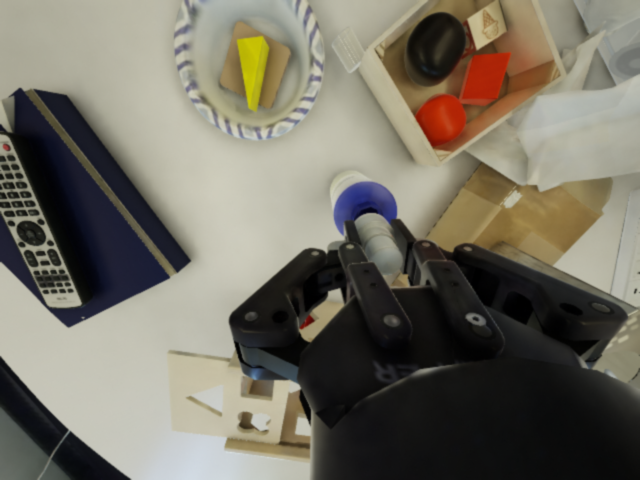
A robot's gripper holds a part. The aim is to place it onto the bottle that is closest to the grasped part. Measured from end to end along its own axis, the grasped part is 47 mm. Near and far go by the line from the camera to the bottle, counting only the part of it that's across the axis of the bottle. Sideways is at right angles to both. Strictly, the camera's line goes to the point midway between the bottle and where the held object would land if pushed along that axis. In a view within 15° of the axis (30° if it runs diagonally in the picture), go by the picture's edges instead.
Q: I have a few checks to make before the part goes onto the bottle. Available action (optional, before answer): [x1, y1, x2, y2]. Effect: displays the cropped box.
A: [320, 180, 420, 280]
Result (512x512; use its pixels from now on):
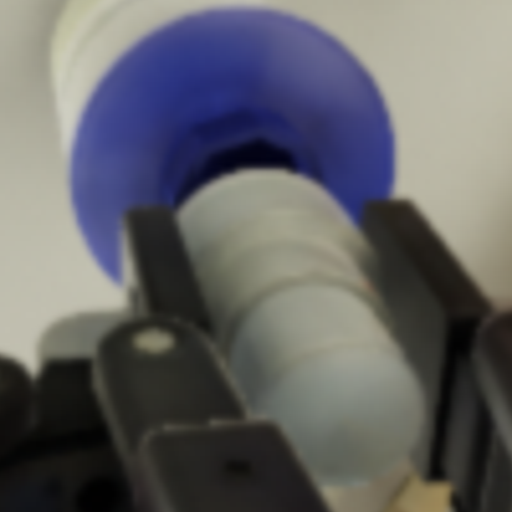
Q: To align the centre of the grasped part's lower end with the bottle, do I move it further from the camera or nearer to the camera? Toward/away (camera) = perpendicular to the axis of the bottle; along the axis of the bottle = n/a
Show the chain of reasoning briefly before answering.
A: Leading end at [255, 264], bottle at [252, 205]
Gap along the axis ≈ 5.3 mm
Pushed straight on, it lands at [249, 252]
Its miss has a component of 39.4 px further from the camera
Scale that way ≈ 6.64 px/mm
Offset = 39.4 / 6.64 = 5.9 mm
So: Nearer
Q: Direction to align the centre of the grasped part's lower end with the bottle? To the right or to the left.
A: Right
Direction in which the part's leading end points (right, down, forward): [0.01, -0.36, 0.93]
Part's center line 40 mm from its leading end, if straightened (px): [320, 380]
